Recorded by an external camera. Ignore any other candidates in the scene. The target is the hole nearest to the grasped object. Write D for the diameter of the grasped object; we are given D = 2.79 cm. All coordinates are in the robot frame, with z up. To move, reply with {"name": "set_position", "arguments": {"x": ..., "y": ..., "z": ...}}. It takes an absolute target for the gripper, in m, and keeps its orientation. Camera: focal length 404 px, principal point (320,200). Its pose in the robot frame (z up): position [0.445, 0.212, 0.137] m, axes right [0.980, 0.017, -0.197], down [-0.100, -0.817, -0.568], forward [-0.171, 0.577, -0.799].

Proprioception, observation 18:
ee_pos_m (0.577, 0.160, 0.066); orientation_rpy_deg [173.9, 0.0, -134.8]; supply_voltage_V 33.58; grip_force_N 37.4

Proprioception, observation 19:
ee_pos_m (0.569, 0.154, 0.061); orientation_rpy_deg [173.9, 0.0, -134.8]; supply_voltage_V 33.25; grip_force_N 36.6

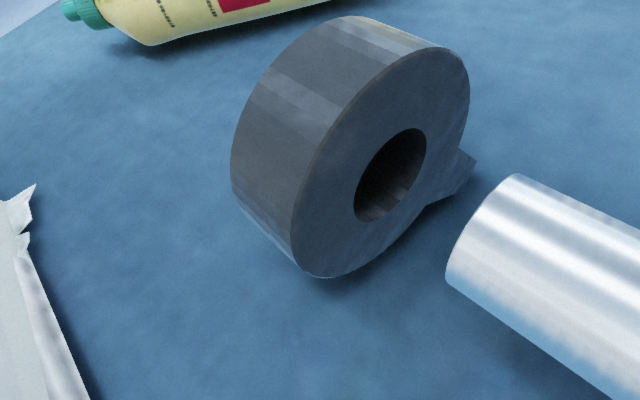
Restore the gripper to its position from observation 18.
{"name": "set_position", "arguments": {"x": 0.577, "y": 0.160, "z": 0.066}}
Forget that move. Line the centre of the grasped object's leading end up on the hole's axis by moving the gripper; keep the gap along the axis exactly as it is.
{"name": "set_position", "arguments": {"x": 0.572, "y": 0.157, "z": 0.051}}
